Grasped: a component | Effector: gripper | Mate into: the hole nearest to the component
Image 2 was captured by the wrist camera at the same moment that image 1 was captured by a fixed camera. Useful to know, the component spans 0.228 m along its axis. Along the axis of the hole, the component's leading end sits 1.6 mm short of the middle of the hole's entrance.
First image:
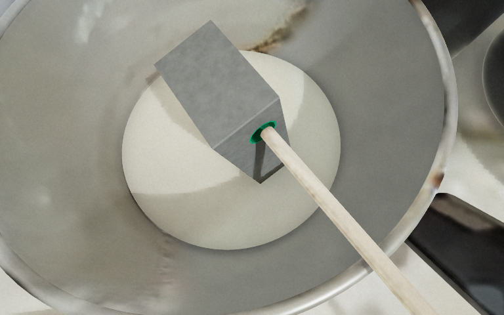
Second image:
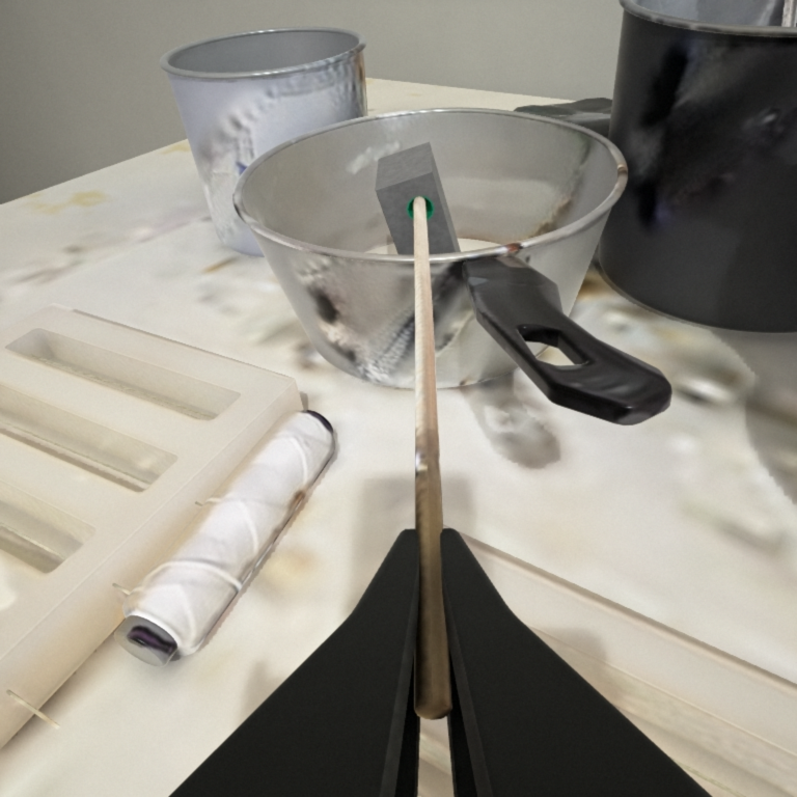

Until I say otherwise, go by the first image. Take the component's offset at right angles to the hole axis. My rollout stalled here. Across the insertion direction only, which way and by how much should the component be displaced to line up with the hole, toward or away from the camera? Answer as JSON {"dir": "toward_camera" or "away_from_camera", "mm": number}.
{"dir": "away_from_camera", "mm": 4}
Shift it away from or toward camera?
Away
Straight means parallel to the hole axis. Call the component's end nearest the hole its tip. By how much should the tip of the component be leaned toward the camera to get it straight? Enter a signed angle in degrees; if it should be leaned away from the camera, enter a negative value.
5°
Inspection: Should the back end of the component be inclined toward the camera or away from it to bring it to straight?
The back end should be inclined 5° away from the camera.
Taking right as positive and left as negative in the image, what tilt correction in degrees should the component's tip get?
2°
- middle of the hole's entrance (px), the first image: (263, 132)
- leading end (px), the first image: (265, 130)
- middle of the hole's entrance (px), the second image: (420, 209)
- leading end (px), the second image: (419, 201)
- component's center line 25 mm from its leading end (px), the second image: (419, 220)
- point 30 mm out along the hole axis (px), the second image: (421, 238)
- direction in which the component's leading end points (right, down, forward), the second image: [0.02, -0.57, 0.82]
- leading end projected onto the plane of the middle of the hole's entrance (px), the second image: (419, 200)
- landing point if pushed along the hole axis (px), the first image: (262, 127)
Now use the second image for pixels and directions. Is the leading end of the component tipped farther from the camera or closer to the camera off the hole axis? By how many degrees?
5 degrees farther
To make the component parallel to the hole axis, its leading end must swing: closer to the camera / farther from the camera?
closer
